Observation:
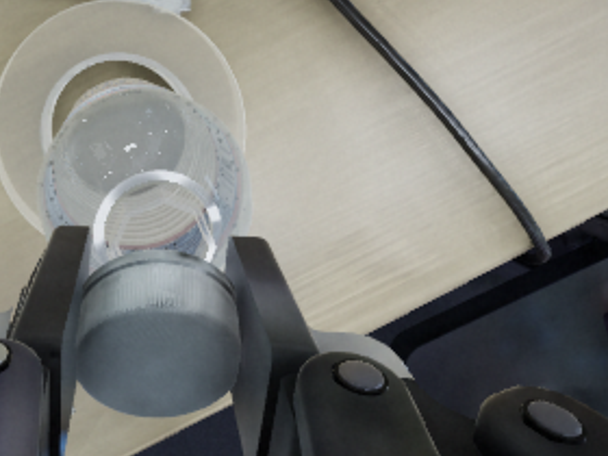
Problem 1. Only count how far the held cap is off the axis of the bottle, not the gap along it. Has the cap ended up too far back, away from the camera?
Yes
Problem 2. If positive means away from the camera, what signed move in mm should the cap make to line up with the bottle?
-2 mm
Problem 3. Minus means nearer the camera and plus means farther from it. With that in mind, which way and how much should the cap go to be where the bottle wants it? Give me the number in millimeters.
-2 mm
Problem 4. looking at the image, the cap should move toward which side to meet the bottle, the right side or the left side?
the right side
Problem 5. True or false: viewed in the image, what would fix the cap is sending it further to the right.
True
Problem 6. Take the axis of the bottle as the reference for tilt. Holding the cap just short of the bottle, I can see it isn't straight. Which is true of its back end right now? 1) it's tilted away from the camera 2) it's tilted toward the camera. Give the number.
1
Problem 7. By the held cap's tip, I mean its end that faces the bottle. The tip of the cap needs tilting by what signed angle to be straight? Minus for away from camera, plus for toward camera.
-19°
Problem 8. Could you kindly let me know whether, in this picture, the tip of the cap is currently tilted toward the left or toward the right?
The tip is tilted toward the right.
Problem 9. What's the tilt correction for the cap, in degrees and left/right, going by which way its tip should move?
10° left
